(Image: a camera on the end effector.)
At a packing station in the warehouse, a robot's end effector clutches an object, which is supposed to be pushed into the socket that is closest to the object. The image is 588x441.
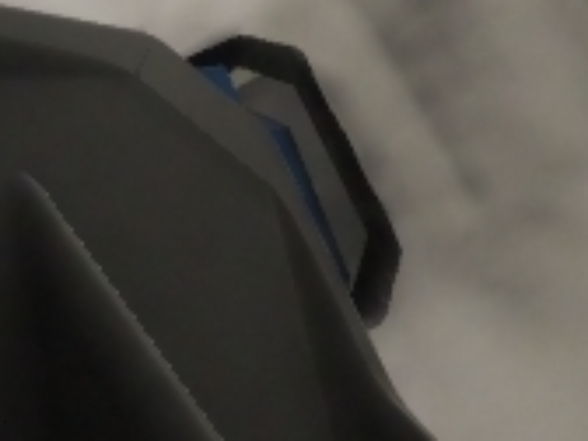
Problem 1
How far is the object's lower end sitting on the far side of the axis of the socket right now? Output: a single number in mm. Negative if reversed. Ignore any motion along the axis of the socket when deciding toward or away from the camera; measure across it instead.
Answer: 0
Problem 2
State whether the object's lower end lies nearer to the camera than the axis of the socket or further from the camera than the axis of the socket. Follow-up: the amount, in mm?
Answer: 0 mm
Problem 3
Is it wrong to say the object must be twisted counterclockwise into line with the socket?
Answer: No
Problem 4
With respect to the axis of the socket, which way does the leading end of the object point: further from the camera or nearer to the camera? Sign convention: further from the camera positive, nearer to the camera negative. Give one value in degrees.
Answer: 1
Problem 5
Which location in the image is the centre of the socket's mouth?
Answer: [274, 190]
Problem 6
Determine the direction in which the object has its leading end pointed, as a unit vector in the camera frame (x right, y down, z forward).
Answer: [0.36, -0.01, 0.93]
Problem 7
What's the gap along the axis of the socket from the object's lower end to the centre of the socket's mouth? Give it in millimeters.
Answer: 4 mm
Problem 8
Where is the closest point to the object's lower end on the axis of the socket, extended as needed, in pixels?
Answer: [251, 195]
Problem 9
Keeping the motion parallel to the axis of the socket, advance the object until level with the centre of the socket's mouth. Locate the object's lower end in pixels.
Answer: [286, 218]
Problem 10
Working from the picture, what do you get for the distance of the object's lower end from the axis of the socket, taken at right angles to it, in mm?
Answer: 2
